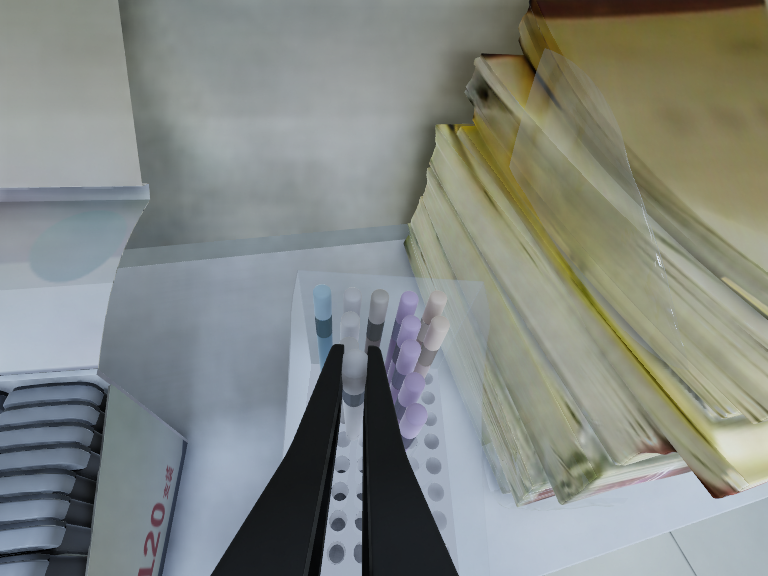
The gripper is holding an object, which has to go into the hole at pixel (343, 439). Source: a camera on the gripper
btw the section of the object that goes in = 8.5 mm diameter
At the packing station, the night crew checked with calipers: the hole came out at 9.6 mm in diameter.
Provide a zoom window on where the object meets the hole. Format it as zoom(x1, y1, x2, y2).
zoom(290, 370, 390, 470)
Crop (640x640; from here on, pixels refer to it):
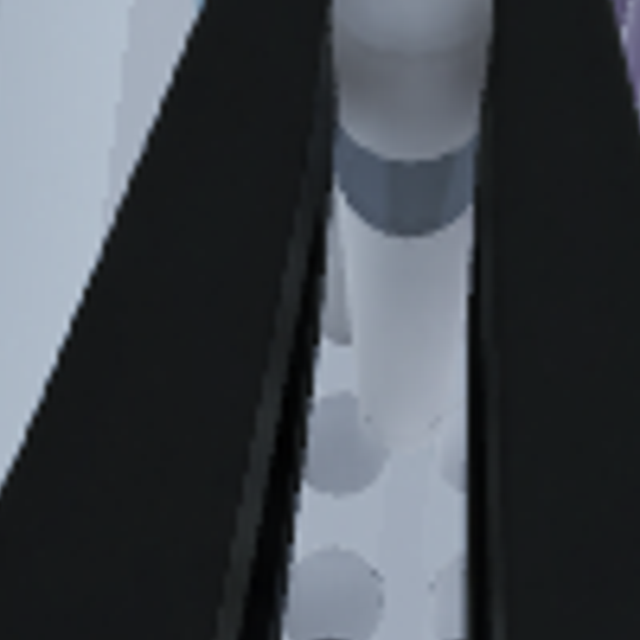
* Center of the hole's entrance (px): [340, 442]
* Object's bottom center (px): [403, 406]
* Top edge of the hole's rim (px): [344, 388]
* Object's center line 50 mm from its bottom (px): [406, 310]
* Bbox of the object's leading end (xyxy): [358, 358, 448, 454]
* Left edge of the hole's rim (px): [289, 441]
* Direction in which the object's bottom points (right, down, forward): [-0.08, 0.50, 0.86]
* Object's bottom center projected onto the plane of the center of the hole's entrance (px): [402, 413]
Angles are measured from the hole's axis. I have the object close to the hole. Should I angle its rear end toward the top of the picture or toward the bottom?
Top
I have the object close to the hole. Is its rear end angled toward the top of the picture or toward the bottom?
Bottom
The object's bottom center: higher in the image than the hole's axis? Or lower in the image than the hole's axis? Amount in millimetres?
Higher, 3 mm
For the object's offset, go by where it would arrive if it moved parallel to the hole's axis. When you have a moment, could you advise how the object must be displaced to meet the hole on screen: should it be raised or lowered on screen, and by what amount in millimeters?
Lowered, 3 mm
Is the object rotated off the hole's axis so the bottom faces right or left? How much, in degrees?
Right, 1.1°
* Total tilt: 7.6°
